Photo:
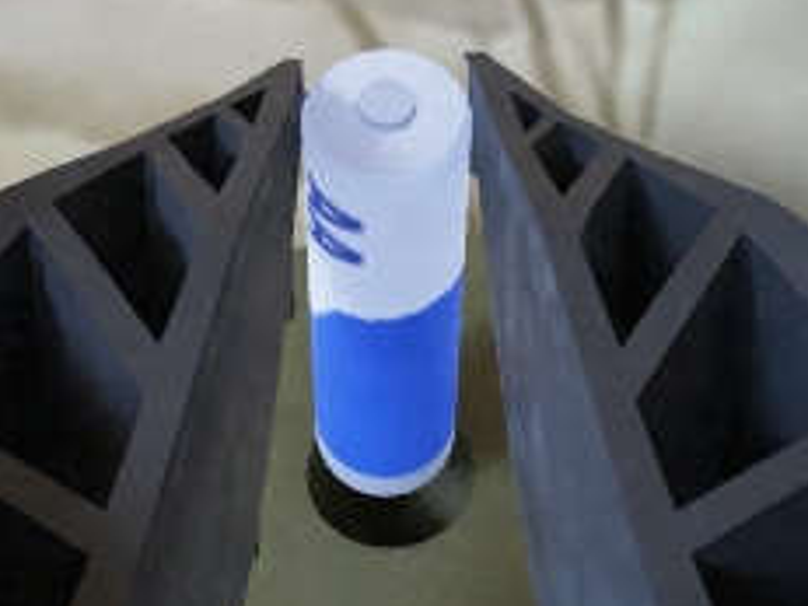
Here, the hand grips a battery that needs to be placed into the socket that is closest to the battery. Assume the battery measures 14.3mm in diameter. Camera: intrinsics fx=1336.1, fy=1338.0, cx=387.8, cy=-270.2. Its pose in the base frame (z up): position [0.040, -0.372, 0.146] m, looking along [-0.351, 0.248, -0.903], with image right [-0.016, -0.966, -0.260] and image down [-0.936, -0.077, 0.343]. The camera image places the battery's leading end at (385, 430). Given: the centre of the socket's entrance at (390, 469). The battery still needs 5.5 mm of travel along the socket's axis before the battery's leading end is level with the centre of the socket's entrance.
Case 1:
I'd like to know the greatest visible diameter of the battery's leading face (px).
138 px
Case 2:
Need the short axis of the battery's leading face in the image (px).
136 px
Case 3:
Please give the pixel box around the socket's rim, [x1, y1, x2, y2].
[305, 400, 475, 548]
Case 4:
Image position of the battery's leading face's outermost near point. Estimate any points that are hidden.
(386, 501)
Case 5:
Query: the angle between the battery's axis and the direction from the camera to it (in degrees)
29 degrees
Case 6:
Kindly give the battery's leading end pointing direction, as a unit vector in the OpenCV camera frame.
[0.00, 0.84, 0.55]
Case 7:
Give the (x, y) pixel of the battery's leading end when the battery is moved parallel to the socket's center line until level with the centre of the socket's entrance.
(386, 469)
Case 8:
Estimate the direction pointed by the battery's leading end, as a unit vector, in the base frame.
[-0.98, 0.07, -0.21]
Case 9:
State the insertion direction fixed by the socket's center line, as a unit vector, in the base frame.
[-1.00, 0.00, 0.00]
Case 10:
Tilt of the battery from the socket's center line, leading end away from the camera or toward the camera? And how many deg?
away, 13 degrees
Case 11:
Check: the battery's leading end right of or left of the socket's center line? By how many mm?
left, 0.5 mm
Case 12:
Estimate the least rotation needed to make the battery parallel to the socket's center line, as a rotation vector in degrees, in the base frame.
[0, 12, 4]
